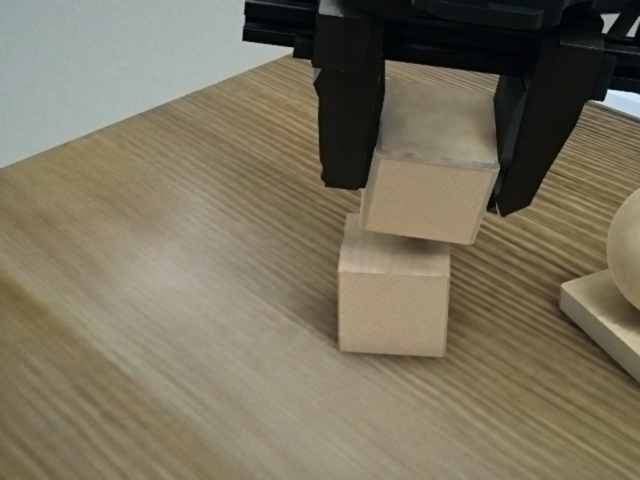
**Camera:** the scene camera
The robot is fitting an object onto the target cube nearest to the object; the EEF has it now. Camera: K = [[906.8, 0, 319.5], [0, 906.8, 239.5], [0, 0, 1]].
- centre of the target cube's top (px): (395, 242)
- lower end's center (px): (416, 196)
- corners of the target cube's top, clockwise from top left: (345, 212), (450, 216), (451, 276), (336, 271)
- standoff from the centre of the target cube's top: 11 mm
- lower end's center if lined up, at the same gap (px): (396, 208)
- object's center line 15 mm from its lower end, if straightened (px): (418, 149)
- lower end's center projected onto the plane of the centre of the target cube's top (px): (415, 230)
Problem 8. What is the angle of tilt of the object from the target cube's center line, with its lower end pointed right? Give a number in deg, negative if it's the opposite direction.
-8
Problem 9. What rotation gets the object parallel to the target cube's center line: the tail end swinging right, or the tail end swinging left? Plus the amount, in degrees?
8 degrees left
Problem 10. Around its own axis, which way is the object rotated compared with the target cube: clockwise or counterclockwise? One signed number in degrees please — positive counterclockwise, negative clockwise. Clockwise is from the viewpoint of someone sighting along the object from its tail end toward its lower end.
1
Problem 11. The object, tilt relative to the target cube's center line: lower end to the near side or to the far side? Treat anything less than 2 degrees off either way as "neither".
far side
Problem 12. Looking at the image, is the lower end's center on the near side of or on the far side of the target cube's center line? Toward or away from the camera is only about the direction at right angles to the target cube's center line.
far side
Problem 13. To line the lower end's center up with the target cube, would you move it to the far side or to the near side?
near side
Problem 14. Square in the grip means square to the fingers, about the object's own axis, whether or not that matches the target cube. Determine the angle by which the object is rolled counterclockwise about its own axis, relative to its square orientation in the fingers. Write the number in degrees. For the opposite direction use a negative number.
-1
